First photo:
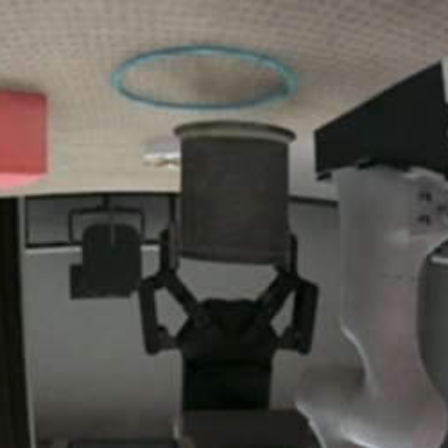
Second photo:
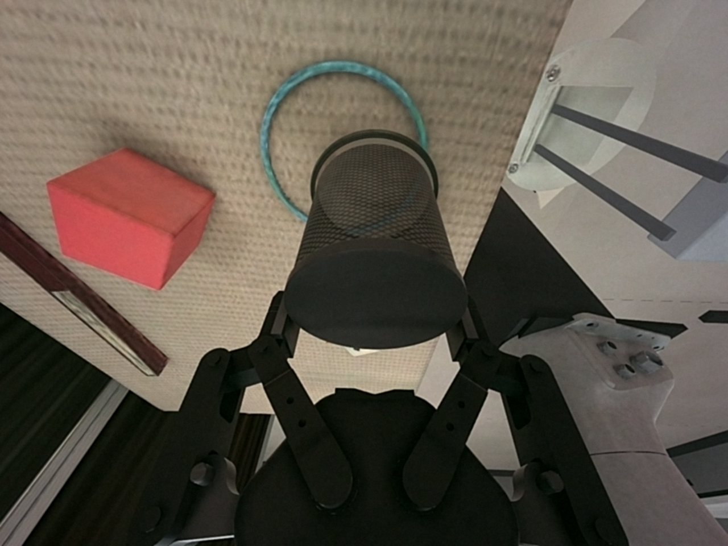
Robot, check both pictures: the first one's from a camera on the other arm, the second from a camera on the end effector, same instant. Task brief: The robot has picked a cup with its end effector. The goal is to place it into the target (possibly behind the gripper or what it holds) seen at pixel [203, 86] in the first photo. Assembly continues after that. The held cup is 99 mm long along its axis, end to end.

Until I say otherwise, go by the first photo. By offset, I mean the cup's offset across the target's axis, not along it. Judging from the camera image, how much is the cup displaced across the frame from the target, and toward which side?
21.8 mm toward the right

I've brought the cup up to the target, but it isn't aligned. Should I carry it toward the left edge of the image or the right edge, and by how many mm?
The left edge, 21.8 mm

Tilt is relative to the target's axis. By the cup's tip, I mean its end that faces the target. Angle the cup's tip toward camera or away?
away

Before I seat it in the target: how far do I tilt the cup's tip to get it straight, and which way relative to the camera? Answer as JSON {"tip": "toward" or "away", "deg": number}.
{"tip": "away", "deg": 6.8}

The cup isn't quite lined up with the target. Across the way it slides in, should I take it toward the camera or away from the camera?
toward

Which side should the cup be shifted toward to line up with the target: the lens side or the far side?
the lens side

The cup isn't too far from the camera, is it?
Yes, it is.
